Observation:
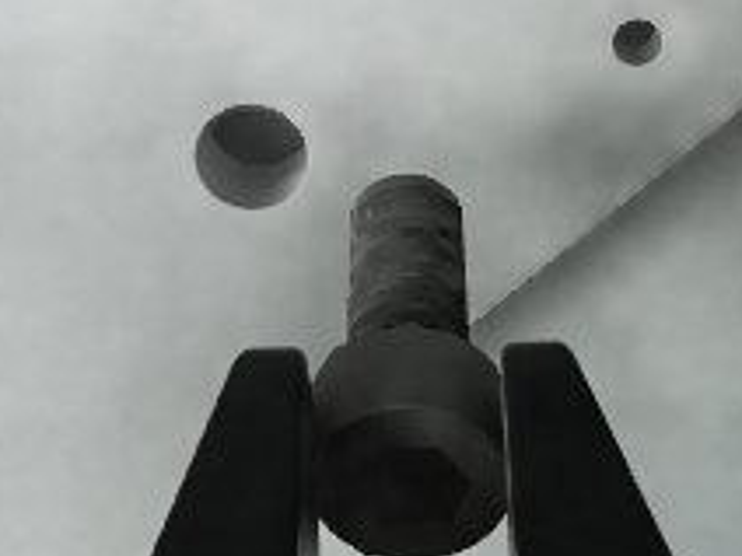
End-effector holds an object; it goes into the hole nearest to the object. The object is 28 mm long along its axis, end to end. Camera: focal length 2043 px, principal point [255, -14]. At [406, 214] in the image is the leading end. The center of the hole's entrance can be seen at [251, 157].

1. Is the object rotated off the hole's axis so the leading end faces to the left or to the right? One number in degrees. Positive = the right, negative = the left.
-2

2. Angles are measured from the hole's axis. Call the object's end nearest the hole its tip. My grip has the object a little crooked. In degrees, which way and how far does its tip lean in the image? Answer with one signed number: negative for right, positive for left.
2°

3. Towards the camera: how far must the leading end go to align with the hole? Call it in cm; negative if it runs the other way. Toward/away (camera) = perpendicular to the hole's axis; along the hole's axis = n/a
-0.27
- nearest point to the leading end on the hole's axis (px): [237, 229]
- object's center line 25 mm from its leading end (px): [409, 450]
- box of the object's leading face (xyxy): [350, 169, 461, 259]
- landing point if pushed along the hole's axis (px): [407, 143]

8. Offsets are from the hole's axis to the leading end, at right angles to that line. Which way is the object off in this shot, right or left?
It's off to the right.

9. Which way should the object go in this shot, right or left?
It should go left.

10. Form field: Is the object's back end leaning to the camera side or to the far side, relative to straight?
The back end leans 12° to the far side.
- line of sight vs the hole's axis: 22°
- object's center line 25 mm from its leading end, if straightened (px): [404, 378]
